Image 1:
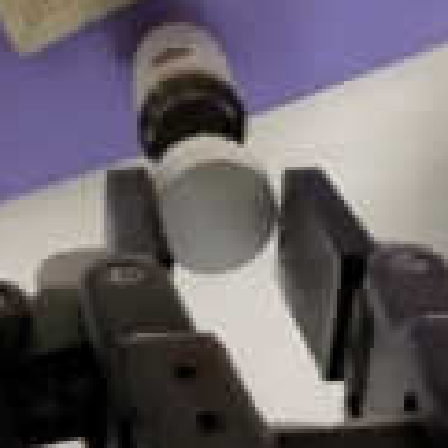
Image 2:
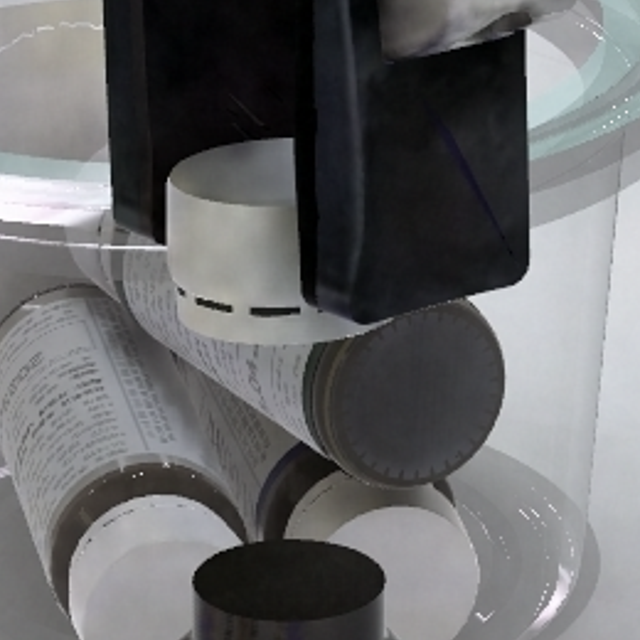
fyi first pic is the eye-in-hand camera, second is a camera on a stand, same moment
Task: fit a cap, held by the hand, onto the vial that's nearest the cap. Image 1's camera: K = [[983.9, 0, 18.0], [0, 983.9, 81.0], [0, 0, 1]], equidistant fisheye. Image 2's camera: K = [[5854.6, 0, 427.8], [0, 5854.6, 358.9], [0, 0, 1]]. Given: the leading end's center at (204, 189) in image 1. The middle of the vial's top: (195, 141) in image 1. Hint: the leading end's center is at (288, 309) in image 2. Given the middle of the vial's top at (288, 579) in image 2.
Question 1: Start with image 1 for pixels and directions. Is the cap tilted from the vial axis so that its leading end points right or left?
Left
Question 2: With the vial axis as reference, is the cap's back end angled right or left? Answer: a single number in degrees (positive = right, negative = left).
+4
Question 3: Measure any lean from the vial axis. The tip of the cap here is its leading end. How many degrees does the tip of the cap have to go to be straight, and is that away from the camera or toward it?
2°, away from the camera
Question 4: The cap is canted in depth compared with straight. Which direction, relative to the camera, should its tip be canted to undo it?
Away from the camera
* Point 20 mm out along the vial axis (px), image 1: (203, 175)
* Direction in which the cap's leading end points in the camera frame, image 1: [0.02, -0.27, 0.96]
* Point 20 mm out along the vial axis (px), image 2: (288, 383)
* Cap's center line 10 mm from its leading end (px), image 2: (284, 206)
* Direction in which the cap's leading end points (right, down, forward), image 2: [0.03, 0.95, 0.32]
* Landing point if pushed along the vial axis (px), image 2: (289, 580)
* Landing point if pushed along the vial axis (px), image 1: (194, 140)
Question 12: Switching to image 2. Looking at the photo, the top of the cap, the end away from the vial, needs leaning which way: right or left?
right
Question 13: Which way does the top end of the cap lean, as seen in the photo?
Left
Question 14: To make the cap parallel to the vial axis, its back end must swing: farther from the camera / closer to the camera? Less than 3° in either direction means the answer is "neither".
Closer
